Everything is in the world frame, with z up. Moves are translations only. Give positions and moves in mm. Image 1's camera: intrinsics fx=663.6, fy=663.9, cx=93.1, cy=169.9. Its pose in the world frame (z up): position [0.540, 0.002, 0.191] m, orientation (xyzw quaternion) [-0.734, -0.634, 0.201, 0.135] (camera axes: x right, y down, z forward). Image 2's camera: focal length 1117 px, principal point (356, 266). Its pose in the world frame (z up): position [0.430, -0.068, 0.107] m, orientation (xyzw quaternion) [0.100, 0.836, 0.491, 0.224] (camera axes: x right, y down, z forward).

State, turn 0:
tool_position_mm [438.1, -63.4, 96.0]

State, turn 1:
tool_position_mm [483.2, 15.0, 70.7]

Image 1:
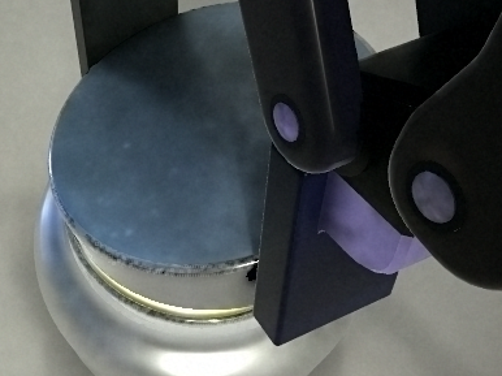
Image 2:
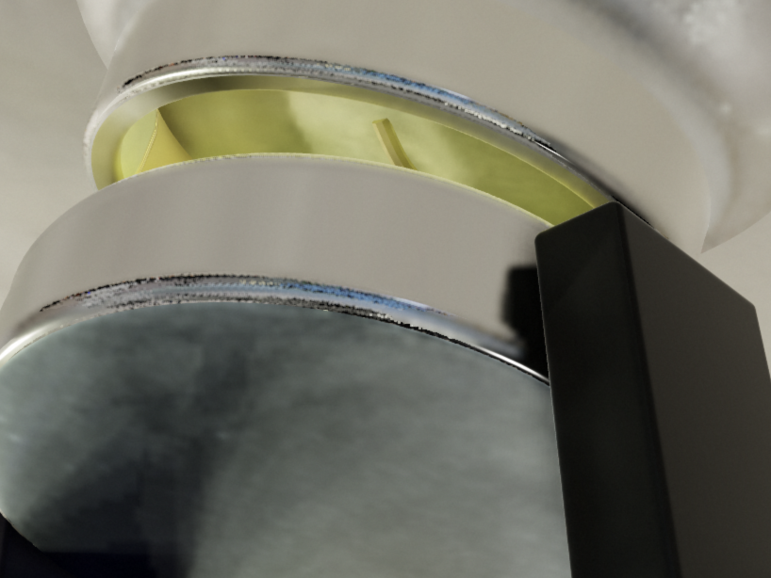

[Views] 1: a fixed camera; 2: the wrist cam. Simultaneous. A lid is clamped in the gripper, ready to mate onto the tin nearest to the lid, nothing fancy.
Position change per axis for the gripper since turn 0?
[45.1, 78.4, -25.3]
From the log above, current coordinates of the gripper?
[483.2, 15.0, 70.7]
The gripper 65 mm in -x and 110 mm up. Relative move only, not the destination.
[-65.0, 0.0, 110.0]
